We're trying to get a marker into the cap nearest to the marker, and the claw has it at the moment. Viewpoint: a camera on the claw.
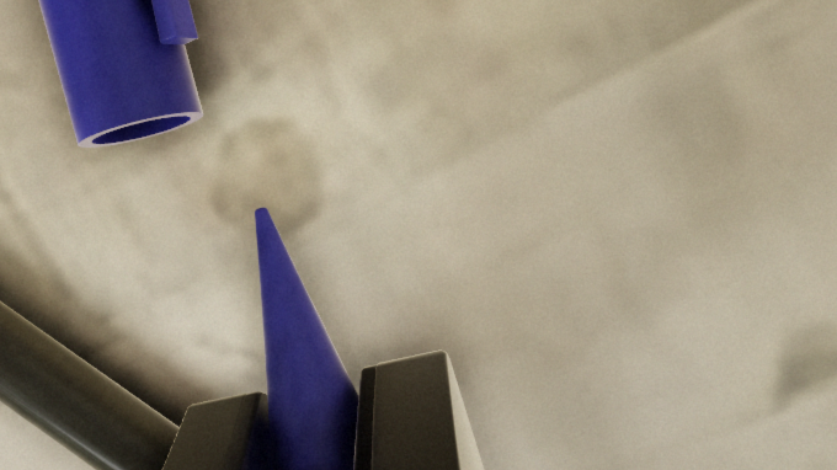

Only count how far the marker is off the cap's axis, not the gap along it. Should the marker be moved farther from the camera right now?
Yes

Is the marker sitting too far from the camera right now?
No

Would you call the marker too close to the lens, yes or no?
Yes

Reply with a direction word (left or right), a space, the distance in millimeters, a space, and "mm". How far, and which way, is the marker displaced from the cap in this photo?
right 8 mm

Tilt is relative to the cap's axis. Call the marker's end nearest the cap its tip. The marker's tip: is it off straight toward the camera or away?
Away, by 6°.

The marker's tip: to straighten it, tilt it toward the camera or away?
Toward, by 6°.

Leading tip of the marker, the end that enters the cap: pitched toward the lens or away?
Away
